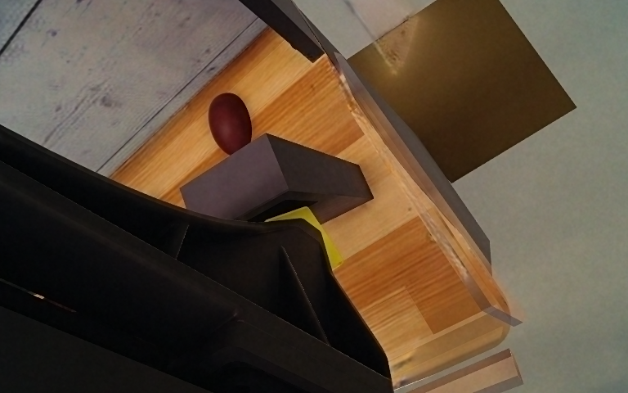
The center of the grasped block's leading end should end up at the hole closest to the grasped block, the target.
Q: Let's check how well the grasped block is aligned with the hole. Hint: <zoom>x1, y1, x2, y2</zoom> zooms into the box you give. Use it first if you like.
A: <zoom>150, 120, 350, 320</zoom>
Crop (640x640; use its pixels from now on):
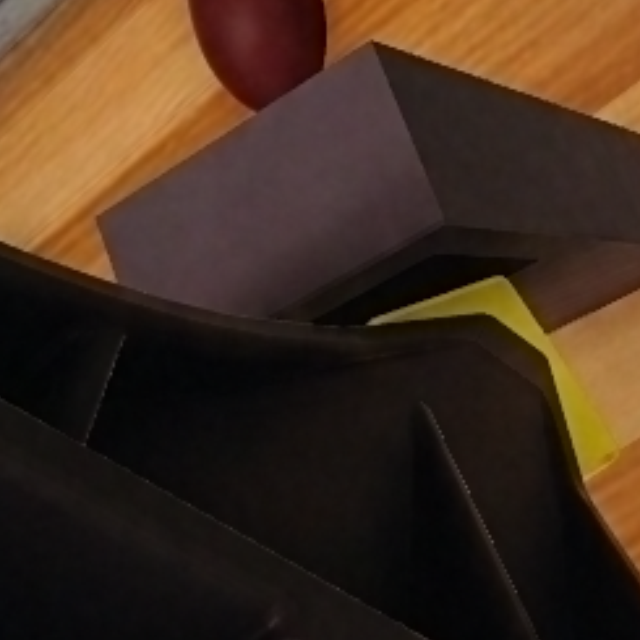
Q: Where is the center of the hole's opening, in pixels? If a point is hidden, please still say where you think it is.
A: (400,306)
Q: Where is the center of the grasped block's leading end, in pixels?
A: (377,347)
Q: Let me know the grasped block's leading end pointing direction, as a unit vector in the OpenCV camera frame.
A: [-0.54, -0.81, 0.23]
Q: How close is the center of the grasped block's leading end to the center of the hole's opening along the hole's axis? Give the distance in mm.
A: 4.2 mm
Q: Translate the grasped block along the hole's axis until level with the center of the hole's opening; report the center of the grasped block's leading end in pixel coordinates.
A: (366,319)
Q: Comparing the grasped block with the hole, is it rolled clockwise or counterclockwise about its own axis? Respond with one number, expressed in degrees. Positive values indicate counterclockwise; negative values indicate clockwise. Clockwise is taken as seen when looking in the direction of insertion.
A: 13
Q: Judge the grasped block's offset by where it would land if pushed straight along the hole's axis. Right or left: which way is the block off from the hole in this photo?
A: It's off to the left.
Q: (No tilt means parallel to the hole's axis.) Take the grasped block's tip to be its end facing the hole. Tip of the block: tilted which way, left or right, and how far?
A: 10° to the left
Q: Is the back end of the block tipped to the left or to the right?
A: right
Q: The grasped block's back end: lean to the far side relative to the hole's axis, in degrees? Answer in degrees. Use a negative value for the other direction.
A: -3
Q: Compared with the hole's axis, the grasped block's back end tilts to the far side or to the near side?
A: near side
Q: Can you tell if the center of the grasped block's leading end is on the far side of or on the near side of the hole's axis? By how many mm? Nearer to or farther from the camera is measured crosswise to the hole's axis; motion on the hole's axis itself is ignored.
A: near side, 0.1 mm
